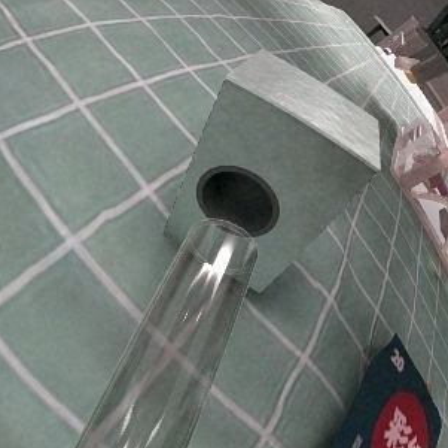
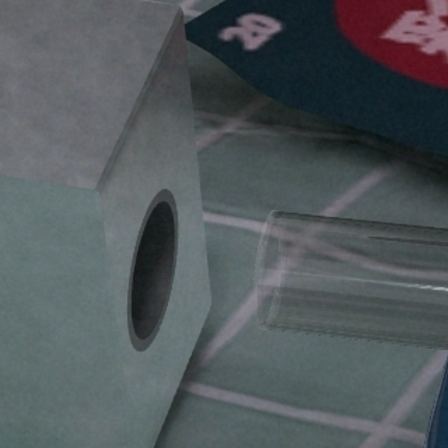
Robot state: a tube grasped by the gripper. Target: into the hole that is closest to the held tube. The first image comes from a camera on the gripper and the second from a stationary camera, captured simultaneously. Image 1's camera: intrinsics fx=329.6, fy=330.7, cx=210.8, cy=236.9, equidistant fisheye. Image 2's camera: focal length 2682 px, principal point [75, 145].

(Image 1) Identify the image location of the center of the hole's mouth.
[236, 203]
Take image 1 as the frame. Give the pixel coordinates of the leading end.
[222, 246]
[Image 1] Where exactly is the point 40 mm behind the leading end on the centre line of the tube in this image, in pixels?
[158, 389]
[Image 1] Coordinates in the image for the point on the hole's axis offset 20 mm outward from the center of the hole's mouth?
[210, 249]
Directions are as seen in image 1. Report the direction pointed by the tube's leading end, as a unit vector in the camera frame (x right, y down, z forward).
[0.33, -0.69, 0.65]
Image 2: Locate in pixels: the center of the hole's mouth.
[153, 270]
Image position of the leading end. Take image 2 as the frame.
[266, 269]
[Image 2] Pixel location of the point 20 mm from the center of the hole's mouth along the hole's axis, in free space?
[272, 290]
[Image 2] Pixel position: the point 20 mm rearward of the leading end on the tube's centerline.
[389, 283]
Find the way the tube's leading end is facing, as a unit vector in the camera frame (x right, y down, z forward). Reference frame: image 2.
[-0.96, -0.09, 0.27]
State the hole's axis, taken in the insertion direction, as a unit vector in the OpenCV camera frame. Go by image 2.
[-0.94, -0.15, 0.30]
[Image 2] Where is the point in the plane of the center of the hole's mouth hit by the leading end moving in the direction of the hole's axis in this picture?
[156, 251]
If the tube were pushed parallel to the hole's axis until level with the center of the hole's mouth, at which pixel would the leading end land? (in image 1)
[245, 203]
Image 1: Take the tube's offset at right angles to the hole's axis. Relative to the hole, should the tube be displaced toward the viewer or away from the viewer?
Away from the viewer
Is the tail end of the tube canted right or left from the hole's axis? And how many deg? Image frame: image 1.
right, 4°
